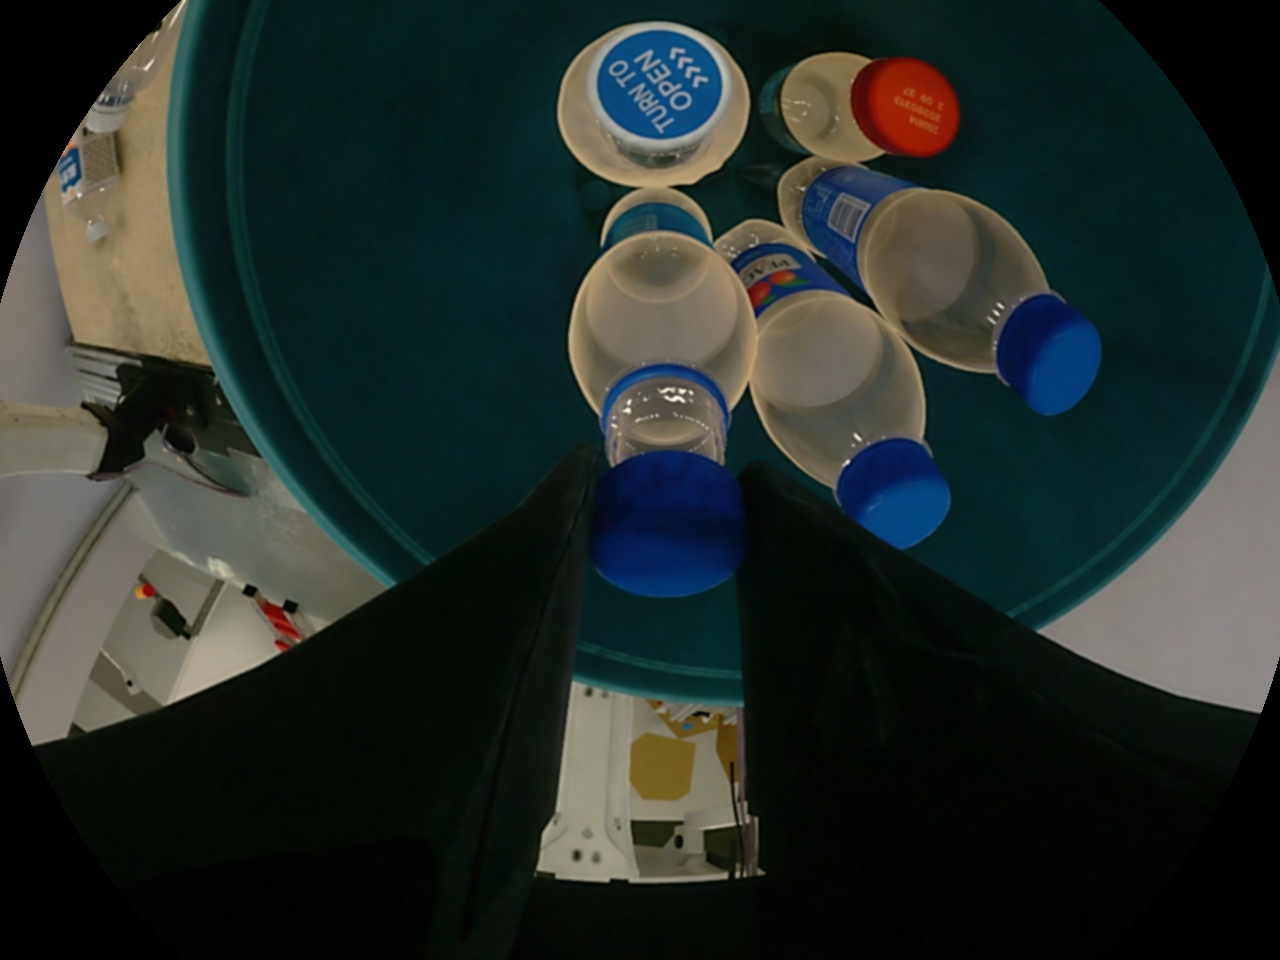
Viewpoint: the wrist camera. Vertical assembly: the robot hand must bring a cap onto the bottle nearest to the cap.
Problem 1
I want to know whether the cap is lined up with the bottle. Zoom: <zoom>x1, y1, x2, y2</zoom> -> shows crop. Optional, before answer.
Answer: <zoom>570, 370, 790, 590</zoom>
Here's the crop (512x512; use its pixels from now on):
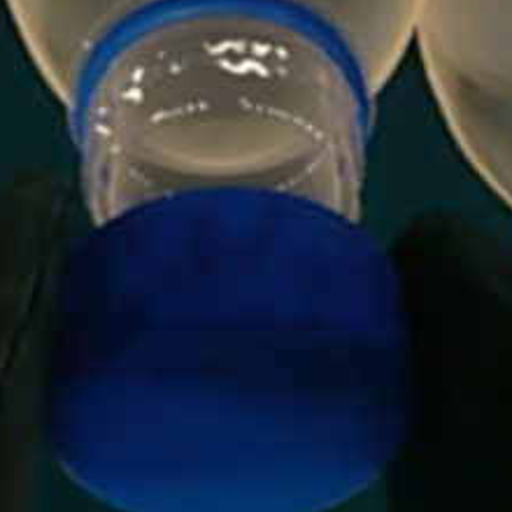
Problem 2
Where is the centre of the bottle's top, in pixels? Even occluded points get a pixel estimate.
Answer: (225, 207)
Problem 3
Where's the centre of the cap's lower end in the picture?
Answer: (225, 319)
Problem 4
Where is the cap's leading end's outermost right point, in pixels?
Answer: (399, 311)
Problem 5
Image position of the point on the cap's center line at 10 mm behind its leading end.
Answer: (229, 411)
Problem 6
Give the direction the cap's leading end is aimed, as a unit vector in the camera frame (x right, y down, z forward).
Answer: [0.00, -0.70, 0.72]
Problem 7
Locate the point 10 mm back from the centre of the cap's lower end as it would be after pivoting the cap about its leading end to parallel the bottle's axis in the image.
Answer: (227, 410)
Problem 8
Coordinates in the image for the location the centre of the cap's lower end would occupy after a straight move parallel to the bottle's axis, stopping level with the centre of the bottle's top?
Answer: (222, 224)
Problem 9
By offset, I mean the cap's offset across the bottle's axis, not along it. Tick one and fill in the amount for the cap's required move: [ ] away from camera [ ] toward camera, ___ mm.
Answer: Toward camera, 2.1 mm
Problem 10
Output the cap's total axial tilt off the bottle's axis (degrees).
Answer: 1.5°
